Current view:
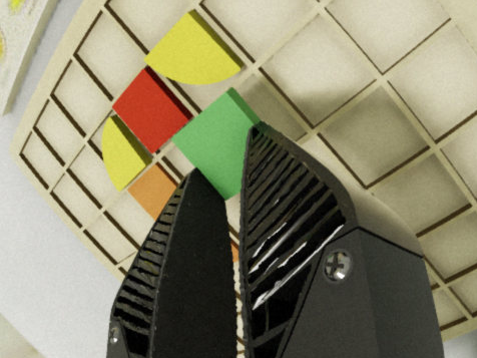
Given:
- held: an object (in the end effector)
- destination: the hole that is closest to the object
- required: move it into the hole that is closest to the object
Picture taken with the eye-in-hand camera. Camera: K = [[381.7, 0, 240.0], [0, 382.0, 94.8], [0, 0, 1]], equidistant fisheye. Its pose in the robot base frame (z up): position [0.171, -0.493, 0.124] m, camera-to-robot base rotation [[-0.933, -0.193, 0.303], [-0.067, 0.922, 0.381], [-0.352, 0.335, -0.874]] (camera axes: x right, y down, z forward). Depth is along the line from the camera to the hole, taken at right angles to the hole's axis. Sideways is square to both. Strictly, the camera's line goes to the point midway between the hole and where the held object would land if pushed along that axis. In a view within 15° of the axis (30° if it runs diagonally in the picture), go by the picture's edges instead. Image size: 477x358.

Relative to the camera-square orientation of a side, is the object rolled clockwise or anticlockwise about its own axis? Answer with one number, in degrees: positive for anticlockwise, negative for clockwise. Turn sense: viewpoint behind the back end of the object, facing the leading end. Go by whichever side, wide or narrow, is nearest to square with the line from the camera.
-11
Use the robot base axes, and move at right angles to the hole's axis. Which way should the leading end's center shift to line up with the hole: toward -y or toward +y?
+y
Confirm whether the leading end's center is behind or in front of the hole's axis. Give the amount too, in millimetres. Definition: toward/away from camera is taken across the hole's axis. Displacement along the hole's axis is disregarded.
In front, 2.4 mm
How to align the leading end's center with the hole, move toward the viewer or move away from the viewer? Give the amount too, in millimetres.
Away, 2.4 mm
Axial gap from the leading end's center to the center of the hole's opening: 20.2 mm
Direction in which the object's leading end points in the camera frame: [0.34, -0.33, 0.88]
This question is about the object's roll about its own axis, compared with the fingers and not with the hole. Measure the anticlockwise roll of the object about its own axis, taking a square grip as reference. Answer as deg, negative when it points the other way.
0
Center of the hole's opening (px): (253, 126)
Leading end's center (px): (231, 143)
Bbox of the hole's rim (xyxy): [202, 72, 308, 173]
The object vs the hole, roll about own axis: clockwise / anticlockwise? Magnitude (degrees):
Clockwise, 2°
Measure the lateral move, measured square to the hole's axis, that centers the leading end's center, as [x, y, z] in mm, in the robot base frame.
[-0.4, 3.0, 0.0]
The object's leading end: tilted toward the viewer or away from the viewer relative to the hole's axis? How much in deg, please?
Away, 1°
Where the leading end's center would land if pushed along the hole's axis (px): (252, 118)
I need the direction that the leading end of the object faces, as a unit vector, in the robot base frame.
[0.01, 0.01, -1.00]
